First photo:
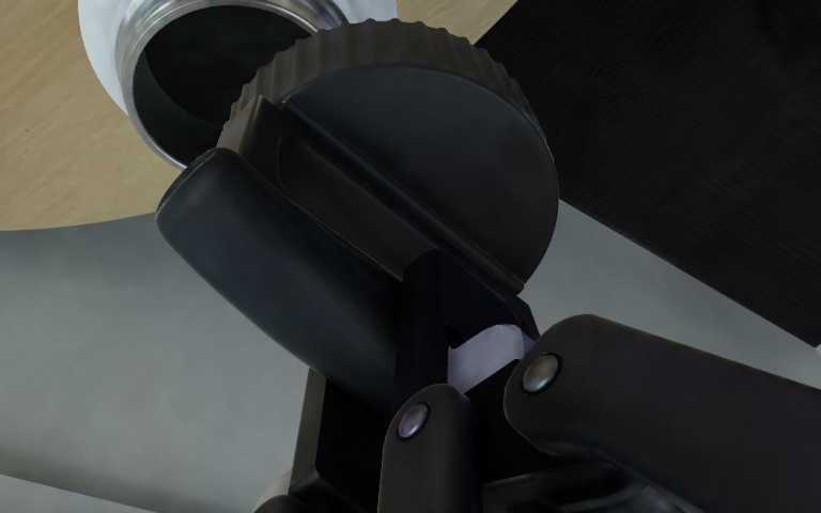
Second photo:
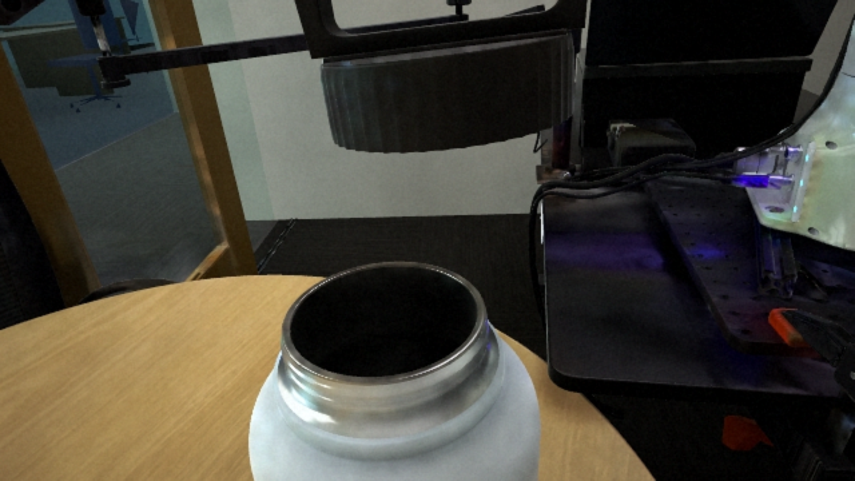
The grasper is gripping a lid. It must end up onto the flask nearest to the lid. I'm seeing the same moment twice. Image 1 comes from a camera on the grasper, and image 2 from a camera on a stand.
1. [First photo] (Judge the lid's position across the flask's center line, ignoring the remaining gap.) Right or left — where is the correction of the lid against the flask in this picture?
Left
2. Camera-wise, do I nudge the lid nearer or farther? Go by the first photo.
farther
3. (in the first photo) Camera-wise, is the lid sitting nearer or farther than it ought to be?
nearer
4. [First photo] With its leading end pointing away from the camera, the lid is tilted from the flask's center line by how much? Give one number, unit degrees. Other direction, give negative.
5
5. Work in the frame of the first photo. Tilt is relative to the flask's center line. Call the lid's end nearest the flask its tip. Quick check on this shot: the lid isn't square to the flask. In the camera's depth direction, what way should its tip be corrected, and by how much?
Toward the camera, 5°
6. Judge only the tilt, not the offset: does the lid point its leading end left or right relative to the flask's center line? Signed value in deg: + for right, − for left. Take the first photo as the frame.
1
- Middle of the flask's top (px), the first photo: (239, 101)
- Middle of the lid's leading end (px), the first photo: (381, 169)
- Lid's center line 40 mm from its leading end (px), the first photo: (397, 288)
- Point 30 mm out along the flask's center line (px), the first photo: (236, 171)
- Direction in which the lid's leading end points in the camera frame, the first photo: [-0.10, -0.61, 0.78]
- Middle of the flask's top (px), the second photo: (385, 310)
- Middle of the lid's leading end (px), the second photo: (450, 122)
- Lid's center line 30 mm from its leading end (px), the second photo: (438, 9)
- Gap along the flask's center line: 46 mm
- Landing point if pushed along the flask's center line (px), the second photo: (455, 260)
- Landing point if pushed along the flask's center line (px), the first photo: (364, 59)
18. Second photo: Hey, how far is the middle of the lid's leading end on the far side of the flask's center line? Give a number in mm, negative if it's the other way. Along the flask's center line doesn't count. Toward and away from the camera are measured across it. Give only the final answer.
26
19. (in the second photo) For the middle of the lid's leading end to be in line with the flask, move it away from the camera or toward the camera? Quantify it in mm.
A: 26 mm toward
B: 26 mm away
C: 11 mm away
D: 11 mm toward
A
